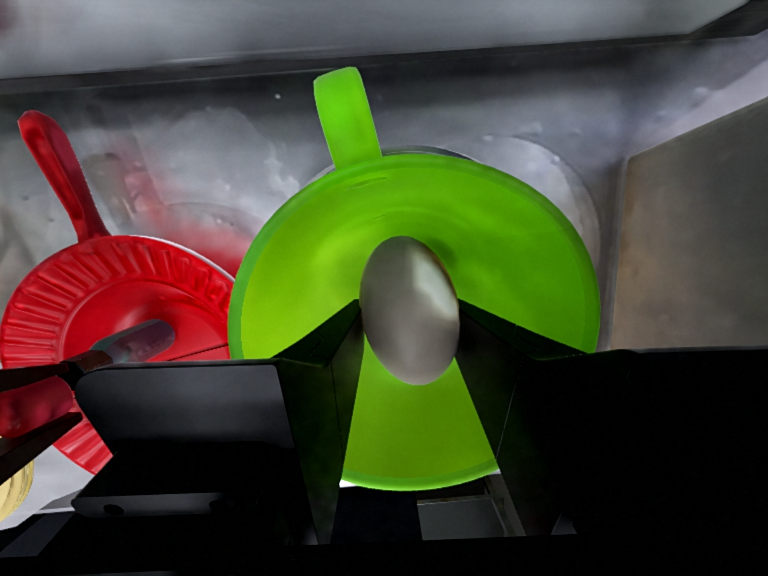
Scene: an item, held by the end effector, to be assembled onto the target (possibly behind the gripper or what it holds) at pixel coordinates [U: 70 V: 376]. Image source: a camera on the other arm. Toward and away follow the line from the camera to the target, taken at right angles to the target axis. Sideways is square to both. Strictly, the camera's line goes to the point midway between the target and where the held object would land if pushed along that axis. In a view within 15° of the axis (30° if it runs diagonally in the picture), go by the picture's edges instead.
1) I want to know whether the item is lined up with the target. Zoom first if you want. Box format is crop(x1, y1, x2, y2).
crop(0, 320, 160, 480)
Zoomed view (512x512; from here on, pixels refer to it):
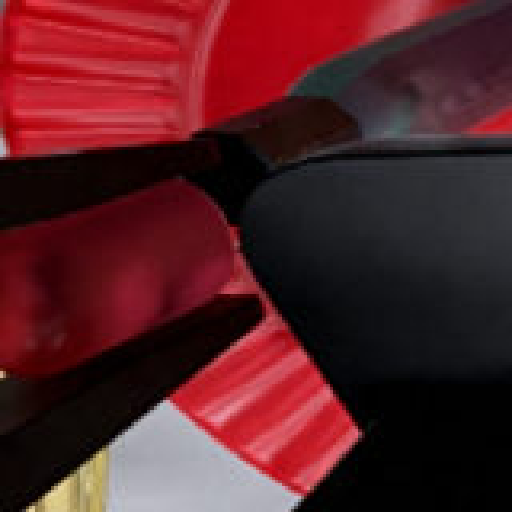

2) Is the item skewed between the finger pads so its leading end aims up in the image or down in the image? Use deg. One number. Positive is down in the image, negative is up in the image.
-1

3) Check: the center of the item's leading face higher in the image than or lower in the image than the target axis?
Lower

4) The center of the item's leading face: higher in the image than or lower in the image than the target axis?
Lower

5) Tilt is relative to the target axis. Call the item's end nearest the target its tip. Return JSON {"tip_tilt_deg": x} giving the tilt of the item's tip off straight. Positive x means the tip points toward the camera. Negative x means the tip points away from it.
{"tip_tilt_deg": 10}

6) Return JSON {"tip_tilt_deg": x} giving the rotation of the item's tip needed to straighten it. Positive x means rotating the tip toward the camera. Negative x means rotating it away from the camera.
{"tip_tilt_deg": -10}

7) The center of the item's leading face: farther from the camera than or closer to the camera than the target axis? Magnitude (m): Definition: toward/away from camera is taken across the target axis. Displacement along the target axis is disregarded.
Farther, 0.003 m

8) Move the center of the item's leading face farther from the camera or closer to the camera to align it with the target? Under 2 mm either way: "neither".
Closer

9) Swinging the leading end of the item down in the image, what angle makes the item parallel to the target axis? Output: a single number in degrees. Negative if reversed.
-7

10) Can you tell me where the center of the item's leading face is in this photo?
[183, 237]

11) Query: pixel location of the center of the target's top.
[225, 180]

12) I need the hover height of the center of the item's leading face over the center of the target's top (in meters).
0.006 m

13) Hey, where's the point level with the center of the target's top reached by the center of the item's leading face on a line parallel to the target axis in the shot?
[230, 214]
